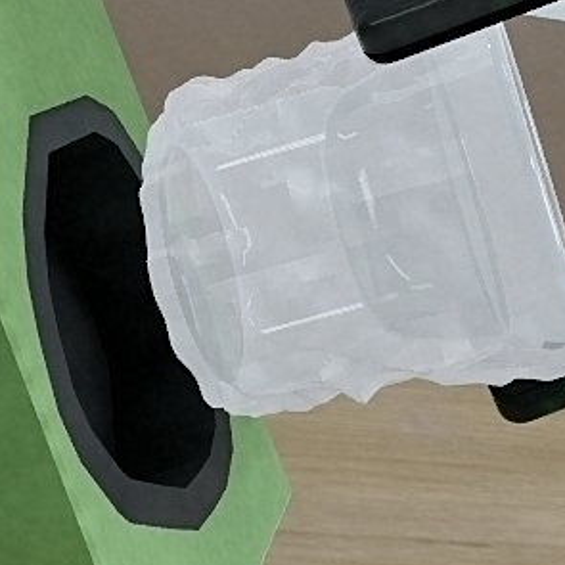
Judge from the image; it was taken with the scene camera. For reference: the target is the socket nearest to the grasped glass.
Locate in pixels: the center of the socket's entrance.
(131, 308)
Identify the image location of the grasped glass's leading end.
(193, 254)
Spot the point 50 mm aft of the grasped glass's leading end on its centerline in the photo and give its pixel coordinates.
(502, 170)
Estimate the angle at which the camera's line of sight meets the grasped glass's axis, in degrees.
75°
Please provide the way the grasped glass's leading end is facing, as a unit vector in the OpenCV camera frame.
[-0.95, 0.29, 0.16]
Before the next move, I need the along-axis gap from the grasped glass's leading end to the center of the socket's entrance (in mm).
10 mm
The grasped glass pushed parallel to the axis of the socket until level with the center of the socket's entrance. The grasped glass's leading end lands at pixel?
(138, 274)
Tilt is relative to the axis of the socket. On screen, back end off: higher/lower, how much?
Lower, 5°
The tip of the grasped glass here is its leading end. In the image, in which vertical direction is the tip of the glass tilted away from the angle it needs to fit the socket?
Up
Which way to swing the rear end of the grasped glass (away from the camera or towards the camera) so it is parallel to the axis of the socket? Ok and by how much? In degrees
towards, 2°
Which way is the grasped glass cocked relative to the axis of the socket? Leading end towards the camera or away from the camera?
towards
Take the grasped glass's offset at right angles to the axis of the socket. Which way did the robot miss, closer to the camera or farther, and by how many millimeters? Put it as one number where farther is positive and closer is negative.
+8 mm
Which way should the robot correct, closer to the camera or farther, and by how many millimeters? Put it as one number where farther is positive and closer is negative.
-8 mm
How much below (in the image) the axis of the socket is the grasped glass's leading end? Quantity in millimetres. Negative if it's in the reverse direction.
-5
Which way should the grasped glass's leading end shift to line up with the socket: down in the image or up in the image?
down
